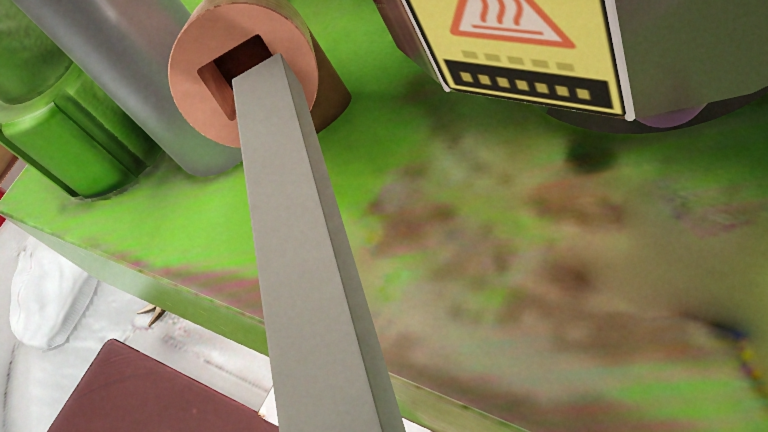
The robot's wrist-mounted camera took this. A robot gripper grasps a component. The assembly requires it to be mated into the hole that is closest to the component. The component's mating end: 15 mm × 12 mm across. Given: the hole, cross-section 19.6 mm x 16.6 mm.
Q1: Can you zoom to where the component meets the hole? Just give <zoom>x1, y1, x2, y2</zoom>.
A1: <zoom>140, 0, 360, 220</zoom>
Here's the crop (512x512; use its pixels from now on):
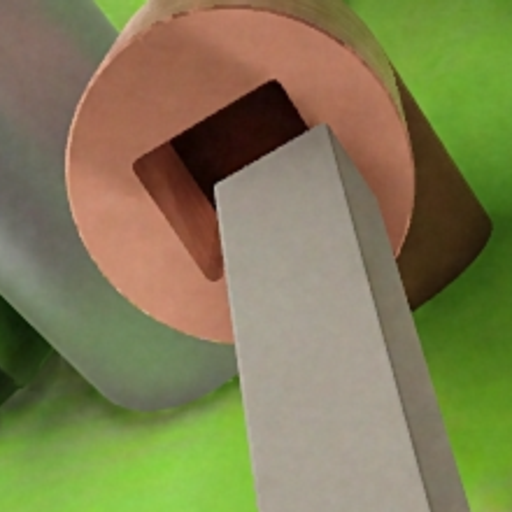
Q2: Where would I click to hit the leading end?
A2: (296, 192)
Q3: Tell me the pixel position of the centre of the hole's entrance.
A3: (242, 182)
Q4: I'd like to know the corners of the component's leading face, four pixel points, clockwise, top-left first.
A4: (210, 184), (325, 118), (378, 200), (268, 263)
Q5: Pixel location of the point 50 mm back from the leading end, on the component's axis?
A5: (348, 431)
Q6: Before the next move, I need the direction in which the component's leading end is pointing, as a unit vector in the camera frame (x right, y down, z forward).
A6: [-0.22, -0.58, 0.79]
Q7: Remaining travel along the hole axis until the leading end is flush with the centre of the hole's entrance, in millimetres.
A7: Can't tell exactly when looking along the axis: probably 0 to 16 mm. A look from the side would settle it.
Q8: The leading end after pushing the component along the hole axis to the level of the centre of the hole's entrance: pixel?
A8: (296, 187)
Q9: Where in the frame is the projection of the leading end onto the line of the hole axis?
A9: (242, 187)
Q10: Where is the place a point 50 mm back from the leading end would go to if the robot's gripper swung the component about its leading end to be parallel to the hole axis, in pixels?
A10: (291, 330)
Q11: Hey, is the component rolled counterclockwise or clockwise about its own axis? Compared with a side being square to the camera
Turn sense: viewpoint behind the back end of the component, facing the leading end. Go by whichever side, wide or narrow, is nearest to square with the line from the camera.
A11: counterclockwise
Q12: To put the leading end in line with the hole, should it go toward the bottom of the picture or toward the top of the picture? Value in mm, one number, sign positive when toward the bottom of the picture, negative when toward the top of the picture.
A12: -0.8
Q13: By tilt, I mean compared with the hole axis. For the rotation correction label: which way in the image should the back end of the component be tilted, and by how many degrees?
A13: Left, 5°
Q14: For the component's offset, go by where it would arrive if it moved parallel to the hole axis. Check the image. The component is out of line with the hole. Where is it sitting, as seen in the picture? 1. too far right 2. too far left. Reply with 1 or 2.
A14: 1
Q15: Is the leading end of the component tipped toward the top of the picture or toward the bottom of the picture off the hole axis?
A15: up
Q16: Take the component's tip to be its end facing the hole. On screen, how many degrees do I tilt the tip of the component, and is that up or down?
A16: 12°, down
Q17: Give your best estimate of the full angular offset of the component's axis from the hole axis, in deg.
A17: 13 deg
